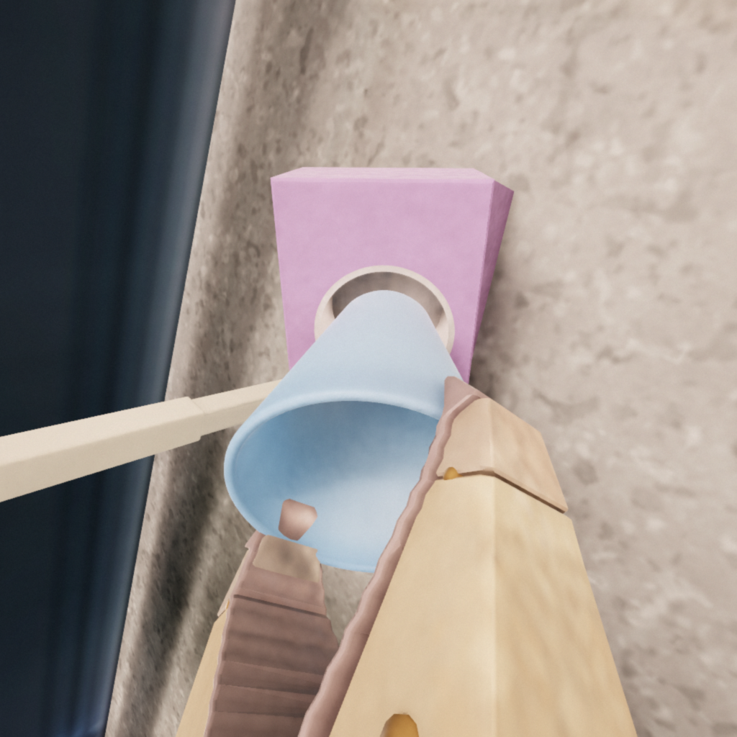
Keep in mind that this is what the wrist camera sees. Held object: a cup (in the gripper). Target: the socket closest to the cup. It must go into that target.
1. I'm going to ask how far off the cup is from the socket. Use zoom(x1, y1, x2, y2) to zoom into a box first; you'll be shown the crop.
zoom(170, 170, 550, 550)
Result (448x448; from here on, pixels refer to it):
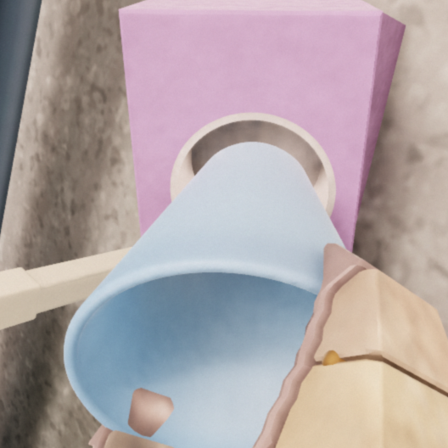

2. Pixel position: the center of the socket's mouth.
[251, 194]

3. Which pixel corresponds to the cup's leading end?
[254, 188]

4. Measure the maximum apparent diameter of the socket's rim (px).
151 px

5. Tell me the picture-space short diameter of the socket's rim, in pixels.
138 px

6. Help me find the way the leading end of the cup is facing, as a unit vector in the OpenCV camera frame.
[0.10, -0.61, 0.78]

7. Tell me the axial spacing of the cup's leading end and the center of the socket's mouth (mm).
5 mm

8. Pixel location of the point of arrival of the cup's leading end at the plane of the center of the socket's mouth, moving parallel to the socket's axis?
[254, 183]

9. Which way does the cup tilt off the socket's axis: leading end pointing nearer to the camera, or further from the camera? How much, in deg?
nearer, 9.5°

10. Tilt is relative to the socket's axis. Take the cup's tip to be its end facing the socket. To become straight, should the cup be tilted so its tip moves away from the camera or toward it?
It should be tilted so its tip moves away from the camera.

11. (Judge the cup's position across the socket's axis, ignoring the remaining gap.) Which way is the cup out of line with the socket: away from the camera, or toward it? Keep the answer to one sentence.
It is out of line toward the camera.

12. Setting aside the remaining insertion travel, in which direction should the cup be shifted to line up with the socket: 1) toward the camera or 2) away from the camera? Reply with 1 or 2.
2
